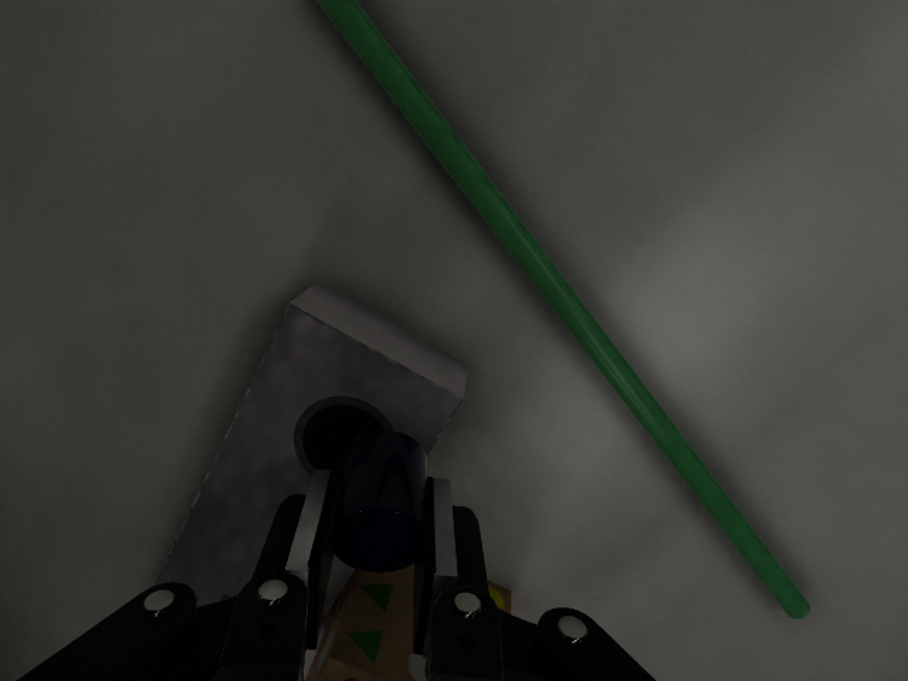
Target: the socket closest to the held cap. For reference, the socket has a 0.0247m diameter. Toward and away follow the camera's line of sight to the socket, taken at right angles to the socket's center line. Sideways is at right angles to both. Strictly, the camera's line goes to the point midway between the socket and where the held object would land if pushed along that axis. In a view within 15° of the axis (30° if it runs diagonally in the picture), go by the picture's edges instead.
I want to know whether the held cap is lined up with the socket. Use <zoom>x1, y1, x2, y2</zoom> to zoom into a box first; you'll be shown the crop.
<zoom>230, 310, 570, 650</zoom>
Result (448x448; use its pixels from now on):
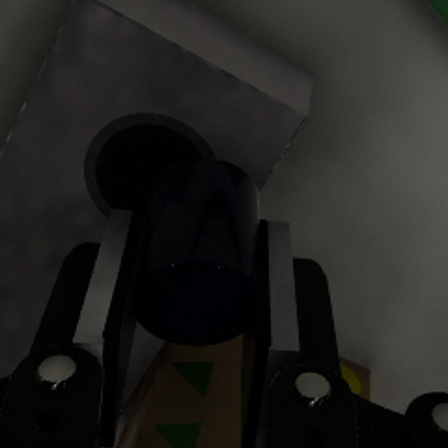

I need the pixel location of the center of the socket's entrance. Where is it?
(152, 177)

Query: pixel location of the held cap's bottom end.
(203, 198)

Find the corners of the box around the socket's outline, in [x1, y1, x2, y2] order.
[95, 124, 209, 228]

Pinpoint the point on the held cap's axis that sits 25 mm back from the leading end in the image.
(197, 301)

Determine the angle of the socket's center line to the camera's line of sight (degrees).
32°

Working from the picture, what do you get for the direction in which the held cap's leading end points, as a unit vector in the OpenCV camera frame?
[-0.05, -0.56, 0.83]

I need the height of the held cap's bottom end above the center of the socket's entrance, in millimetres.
7 mm

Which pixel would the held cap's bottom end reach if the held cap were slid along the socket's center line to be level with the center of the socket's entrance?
(210, 181)

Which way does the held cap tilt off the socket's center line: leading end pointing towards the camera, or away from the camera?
Towards

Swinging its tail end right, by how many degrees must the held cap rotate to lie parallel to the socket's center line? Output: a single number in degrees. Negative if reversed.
-14

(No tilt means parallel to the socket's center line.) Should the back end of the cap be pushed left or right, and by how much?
Left, 14°

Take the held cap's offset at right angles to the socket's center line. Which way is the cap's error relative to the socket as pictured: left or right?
Right

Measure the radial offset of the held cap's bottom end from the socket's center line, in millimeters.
12 mm
